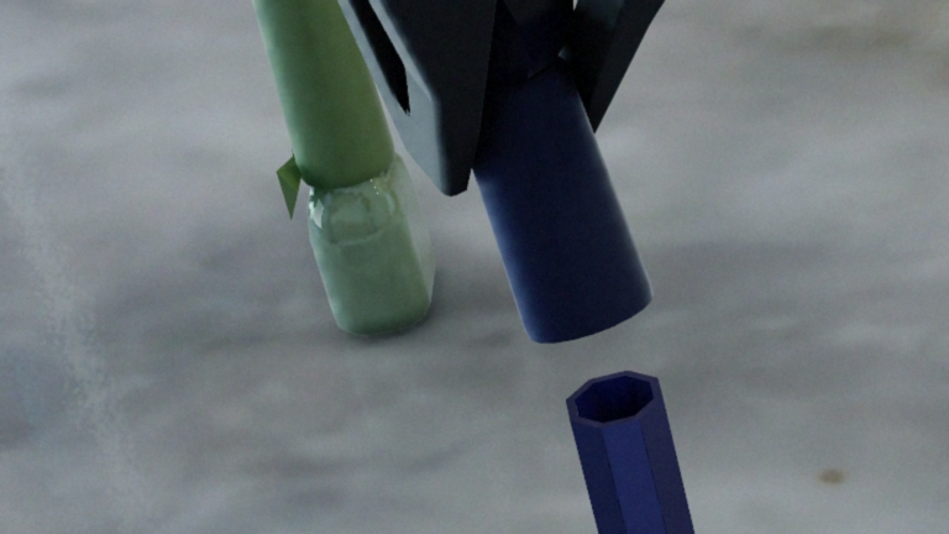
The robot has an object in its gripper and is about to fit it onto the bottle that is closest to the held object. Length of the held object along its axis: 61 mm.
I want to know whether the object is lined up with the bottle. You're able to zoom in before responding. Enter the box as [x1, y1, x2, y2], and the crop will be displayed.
[310, 0, 840, 530]
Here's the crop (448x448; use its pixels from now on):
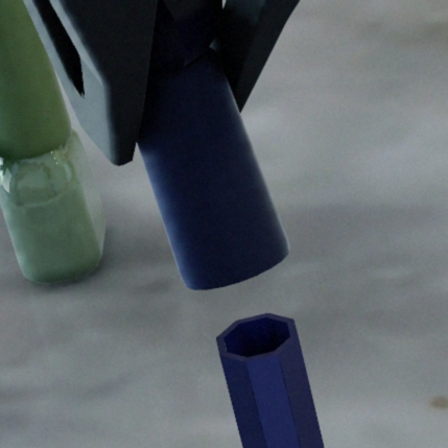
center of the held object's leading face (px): (237,266)
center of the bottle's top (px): (256,336)
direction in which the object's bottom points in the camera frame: [0.33, 0.91, 0.26]
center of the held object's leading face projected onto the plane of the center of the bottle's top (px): (255,335)
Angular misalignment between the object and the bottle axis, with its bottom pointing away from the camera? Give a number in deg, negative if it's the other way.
-14
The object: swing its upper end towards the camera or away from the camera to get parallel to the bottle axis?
towards
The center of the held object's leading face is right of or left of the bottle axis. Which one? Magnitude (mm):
left, 0.2 mm
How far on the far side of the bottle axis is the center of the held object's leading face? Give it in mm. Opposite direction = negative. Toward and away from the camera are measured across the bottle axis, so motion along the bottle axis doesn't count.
0.5
